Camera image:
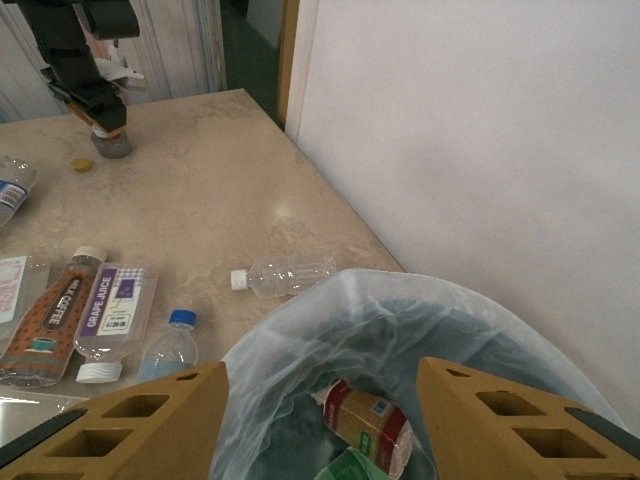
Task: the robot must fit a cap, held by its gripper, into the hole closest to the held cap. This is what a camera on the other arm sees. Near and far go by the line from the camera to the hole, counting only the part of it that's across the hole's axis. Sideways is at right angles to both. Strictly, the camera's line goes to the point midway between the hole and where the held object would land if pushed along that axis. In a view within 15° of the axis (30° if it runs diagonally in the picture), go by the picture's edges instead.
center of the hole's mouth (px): (109,135)
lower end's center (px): (104,132)
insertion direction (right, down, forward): [-0.20, 0.54, 0.82]
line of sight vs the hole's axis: 56°
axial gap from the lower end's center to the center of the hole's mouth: 8.9 mm
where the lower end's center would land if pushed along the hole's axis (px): (106,136)
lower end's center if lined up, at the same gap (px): (107,131)
